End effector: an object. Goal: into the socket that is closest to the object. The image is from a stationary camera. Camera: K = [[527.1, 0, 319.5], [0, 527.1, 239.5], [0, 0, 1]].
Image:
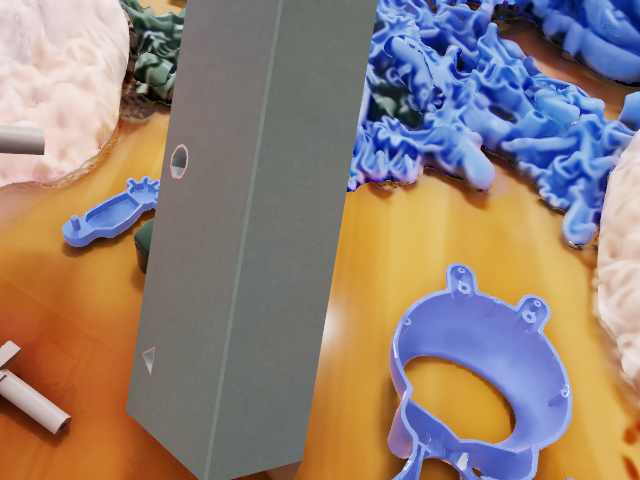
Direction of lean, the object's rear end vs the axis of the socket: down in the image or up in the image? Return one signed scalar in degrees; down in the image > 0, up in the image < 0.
+8

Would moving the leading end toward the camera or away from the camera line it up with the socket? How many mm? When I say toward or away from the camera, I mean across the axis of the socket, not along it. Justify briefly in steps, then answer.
Leading end at (43, 142), socket at (178, 161)
Gap along the axis ≈ 32.5 mm
Pushed straight in, it lands at (174, 169)
Its miss has a component of 2.9 px away from the camera
Scale that way ≈ 1.77 px/mm
Offset = 2.9 / 1.77 = 1.6 mm
Final answer: Toward, 1.6 mm

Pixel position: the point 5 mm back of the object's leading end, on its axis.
(18, 141)

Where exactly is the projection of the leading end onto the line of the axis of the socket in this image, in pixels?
(47, 134)
